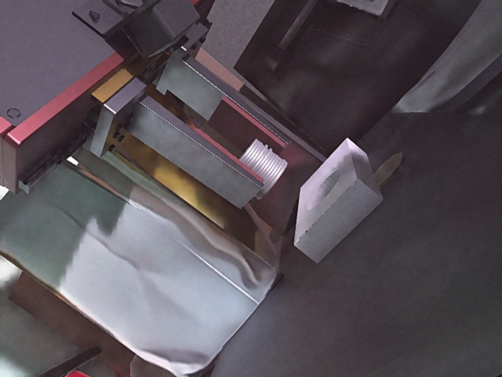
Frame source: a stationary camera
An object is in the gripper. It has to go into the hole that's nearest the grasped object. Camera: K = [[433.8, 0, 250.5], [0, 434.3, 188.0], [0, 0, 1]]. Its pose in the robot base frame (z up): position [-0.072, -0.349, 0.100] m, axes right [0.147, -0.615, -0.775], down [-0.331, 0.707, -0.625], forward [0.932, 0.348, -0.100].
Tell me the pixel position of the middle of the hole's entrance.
[324, 189]

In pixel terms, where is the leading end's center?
[273, 181]

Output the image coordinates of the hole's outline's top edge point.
[340, 169]

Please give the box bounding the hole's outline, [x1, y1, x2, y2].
[307, 169, 341, 209]

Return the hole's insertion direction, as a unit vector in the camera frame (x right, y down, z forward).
[0.77, 0.62, 0.10]

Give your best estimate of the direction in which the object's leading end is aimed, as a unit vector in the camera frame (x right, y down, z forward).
[0.79, 0.61, 0.09]

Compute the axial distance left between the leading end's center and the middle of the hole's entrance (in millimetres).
24.7 mm

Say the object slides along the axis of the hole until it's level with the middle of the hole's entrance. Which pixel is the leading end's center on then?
[308, 209]

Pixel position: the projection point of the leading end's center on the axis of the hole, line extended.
[289, 160]

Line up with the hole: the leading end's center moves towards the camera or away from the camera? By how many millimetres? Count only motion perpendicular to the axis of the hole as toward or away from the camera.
Can't tell exactly from this view: somewhere between 3.0 mm towards and 7.0 mm away. A closer look or another angle would help.

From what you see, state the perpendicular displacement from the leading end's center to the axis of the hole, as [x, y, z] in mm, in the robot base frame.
[6.2, -12.7, 0.0]

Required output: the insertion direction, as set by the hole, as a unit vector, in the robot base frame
[0.00, 0.00, -1.00]

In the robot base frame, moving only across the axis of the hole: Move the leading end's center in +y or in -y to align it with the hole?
-y

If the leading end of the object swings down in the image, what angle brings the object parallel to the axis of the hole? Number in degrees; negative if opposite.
1

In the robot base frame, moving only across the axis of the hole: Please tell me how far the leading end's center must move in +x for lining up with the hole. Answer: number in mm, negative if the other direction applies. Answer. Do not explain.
6.2

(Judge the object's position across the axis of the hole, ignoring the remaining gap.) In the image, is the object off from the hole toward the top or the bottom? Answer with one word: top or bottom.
bottom

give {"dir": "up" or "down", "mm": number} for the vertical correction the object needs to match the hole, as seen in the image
{"dir": "up", "mm": 13.9}

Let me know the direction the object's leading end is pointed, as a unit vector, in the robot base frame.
[0.00, -0.02, -1.00]

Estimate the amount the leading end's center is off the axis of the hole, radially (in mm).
14.1 mm
